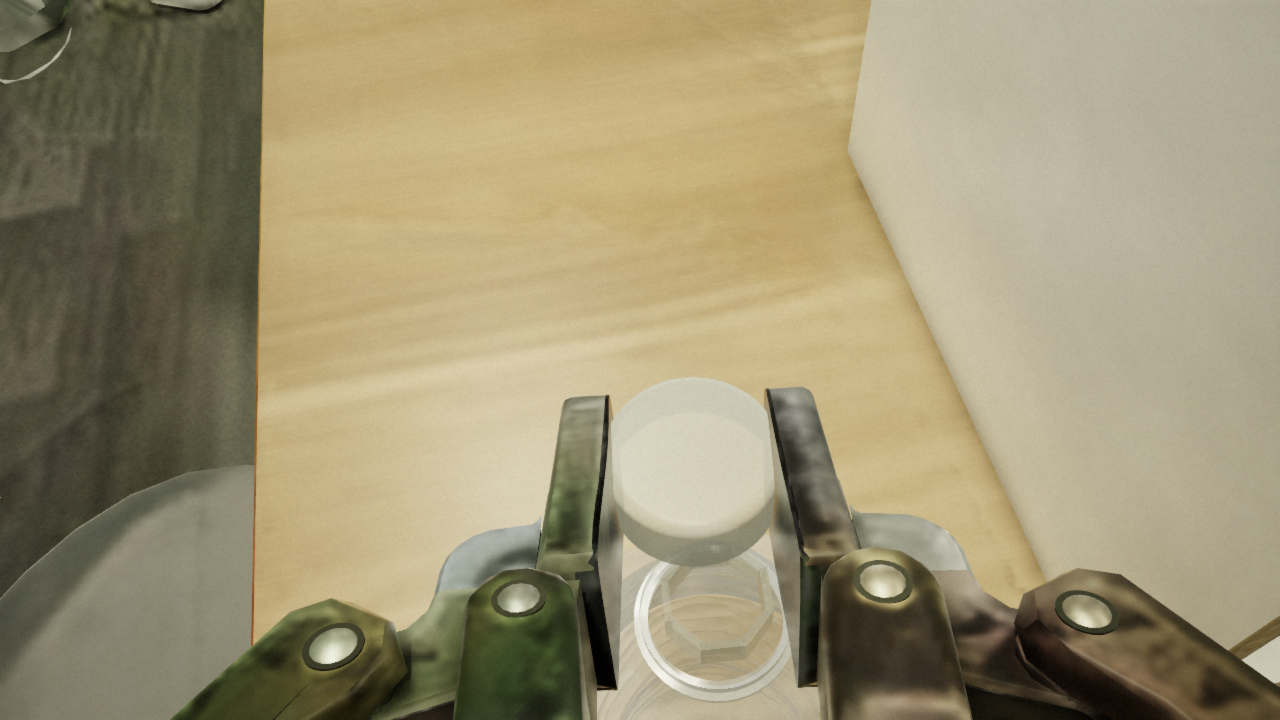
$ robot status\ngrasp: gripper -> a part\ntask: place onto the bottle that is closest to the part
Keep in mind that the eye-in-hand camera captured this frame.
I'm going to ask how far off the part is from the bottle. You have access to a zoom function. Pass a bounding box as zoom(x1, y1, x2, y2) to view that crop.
zoom(530, 310, 890, 670)
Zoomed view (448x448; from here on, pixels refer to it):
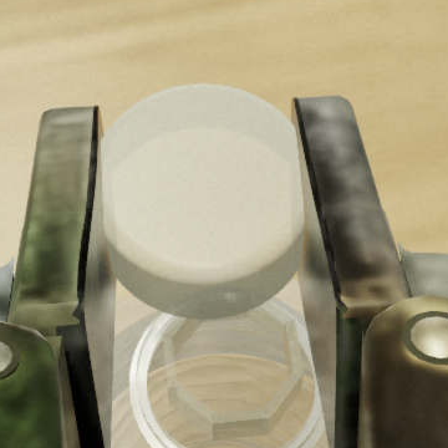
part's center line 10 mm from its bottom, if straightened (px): (202, 178)
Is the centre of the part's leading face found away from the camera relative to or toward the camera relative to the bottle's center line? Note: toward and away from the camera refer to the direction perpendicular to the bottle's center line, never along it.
away
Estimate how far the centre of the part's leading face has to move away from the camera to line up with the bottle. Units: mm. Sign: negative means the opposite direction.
-4.7
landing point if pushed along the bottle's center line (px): (207, 321)
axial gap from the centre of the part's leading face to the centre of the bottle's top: 32.6 mm
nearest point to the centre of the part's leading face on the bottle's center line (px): (233, 255)
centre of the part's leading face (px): (203, 218)
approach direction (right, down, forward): [0.06, 0.55, 0.83]
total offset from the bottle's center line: 5.8 mm
